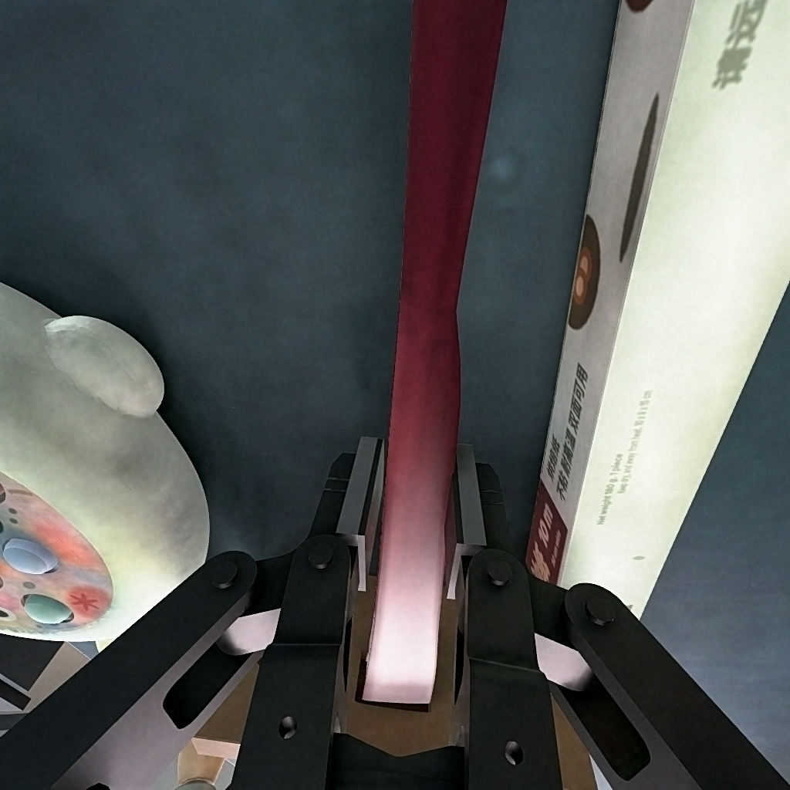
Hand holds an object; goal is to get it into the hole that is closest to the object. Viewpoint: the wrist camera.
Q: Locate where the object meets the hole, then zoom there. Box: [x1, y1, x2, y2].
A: [240, 460, 520, 740]
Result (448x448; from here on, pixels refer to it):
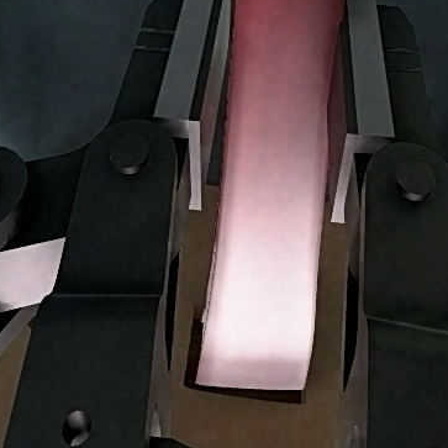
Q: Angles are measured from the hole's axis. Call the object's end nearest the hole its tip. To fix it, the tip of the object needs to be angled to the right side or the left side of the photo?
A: It needs to be angled to the left side.
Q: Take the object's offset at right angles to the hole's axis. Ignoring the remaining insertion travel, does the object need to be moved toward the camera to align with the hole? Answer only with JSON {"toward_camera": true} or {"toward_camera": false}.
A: {"toward_camera": false}
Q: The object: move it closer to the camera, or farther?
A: Farther
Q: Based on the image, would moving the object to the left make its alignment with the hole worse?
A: No
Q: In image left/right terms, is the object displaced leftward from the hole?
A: No
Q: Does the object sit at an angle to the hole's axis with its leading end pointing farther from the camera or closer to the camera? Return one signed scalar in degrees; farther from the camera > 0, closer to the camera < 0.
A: 1.1
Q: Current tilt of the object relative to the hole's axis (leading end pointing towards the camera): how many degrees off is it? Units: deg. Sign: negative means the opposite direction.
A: -1.1
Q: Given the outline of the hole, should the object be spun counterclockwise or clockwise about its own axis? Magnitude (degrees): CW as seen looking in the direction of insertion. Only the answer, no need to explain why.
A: Clockwise, 3.2 degrees
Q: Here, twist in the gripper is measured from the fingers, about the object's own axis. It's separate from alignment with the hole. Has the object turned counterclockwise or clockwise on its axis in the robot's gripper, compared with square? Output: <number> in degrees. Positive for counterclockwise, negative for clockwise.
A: 3.0
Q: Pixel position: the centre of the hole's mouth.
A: (247, 352)
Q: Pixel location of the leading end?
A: (250, 352)
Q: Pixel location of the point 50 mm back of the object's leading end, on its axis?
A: (257, 268)
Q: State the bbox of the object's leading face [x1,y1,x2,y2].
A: [195, 316, 303, 391]
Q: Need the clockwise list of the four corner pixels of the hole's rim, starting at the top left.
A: (194, 303), (306, 318), (305, 406), (181, 388)
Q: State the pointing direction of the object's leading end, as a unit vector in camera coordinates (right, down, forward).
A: [-0.04, 0.84, 0.55]
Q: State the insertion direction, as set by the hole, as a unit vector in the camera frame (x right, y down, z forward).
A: [-0.09, 0.84, 0.54]
